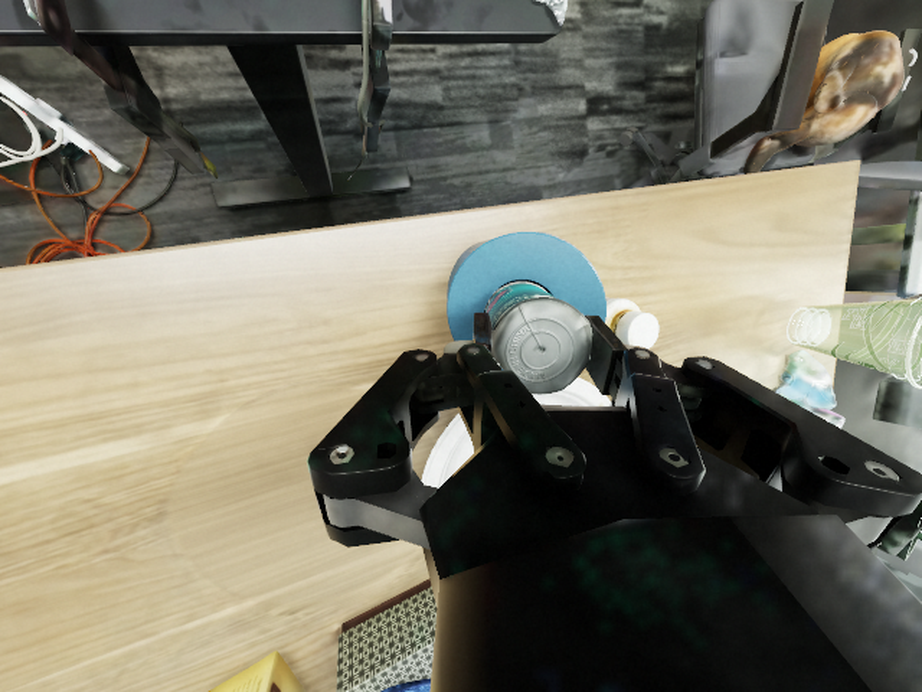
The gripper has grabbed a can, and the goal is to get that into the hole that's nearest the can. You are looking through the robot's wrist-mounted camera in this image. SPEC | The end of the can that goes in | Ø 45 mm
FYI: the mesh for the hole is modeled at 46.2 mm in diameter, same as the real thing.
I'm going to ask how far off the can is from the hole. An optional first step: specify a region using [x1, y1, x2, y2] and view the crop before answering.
[460, 250, 610, 400]
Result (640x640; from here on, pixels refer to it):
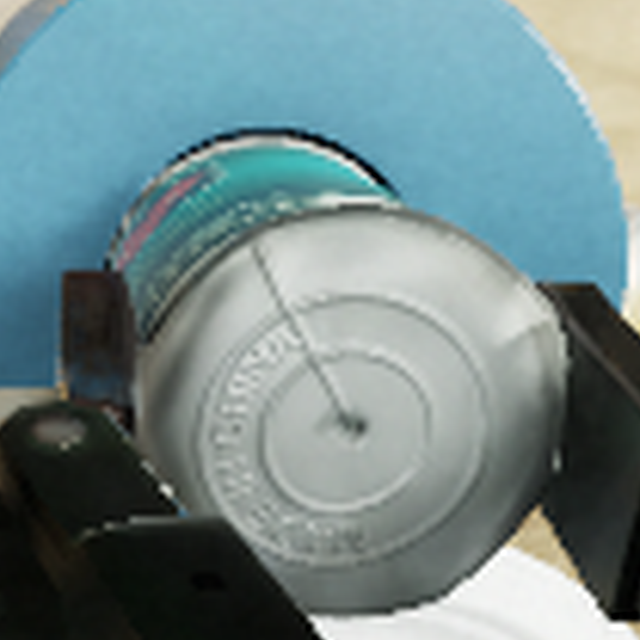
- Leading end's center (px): (257, 292)
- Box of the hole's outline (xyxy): [117, 128, 423, 422]
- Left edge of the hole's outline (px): (115, 269)
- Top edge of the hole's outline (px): (274, 126)
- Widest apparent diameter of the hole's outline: 308 px
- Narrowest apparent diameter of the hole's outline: 293 px
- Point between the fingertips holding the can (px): (310, 342)
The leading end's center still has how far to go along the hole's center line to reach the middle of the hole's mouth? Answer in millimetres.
Hard to tell when looking along the axis: about 7 to 31 mm. A look from the side would settle it.
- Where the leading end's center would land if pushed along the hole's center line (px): (265, 274)
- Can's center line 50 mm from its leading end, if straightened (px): (207, 401)
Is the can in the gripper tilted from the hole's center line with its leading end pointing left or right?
Left
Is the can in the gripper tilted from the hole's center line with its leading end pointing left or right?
Left
